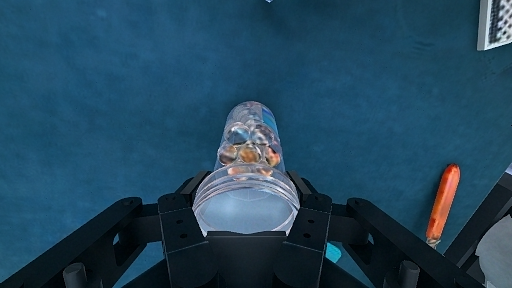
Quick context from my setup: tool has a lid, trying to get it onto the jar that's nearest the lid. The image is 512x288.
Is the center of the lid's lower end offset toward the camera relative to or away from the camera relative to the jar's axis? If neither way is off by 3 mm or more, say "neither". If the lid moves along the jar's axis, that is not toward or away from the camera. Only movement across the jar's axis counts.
neither

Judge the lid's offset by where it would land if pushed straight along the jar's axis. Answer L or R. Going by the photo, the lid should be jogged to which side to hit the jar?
R

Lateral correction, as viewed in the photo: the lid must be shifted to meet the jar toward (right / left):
Right

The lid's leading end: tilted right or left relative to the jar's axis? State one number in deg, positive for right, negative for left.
0

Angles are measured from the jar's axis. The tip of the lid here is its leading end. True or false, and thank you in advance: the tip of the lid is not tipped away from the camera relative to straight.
True
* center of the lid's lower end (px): (247, 203)
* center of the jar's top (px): (249, 171)
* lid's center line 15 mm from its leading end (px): (247, 226)
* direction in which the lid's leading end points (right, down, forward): [-0.04, -0.51, 0.86]
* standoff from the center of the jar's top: 34.2 mm
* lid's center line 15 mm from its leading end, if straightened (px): (247, 223)
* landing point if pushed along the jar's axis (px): (246, 172)
